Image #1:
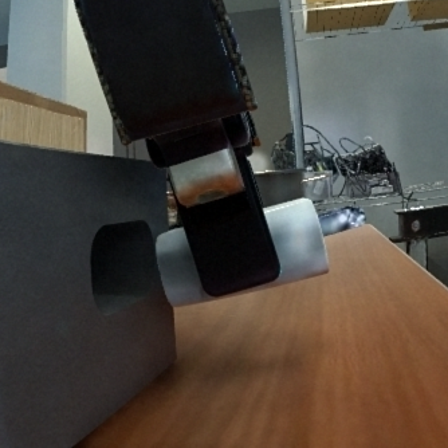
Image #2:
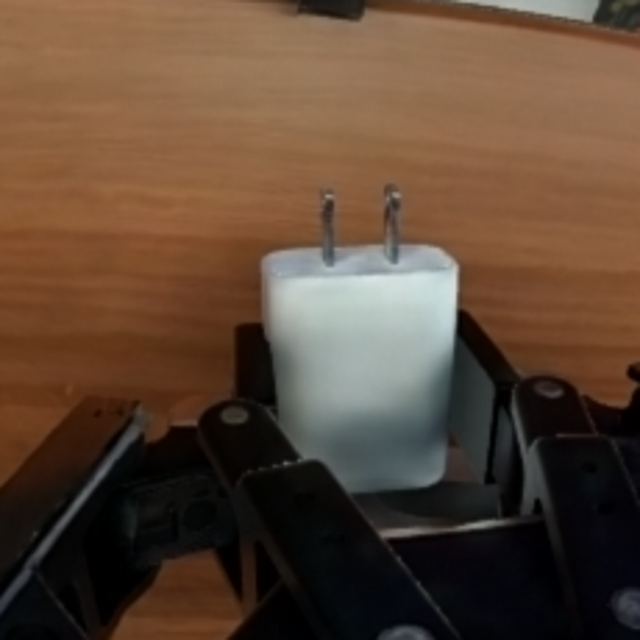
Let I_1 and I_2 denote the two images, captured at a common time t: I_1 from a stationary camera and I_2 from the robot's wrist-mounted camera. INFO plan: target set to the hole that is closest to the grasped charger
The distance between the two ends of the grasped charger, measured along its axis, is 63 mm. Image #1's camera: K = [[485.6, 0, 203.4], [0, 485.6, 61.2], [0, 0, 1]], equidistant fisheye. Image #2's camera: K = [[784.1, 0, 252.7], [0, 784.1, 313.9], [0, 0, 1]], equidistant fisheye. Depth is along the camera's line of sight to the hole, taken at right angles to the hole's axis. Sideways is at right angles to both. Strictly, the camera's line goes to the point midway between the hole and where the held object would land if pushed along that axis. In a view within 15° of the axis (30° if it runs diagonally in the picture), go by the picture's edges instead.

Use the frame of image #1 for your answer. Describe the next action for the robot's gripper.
Tilt the grasped charger's tail end 11.7 degrees toward the bottom of the picture and 8.2 degrees nearer to the camera, pivoting on its leading end. Shift the grasped charger 24.7 mm nearer to the camera. Then push it straight in.
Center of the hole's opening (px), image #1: (126, 264)
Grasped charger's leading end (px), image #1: (172, 266)
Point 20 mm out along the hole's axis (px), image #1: (194, 265)
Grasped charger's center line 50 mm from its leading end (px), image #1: (324, 230)
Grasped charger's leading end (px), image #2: (356, 466)
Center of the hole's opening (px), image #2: (461, 499)
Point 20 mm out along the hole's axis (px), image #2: (478, 414)
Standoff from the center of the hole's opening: 4.4 mm
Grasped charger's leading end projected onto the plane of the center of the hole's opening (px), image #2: (353, 484)
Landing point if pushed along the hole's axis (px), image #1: (160, 266)
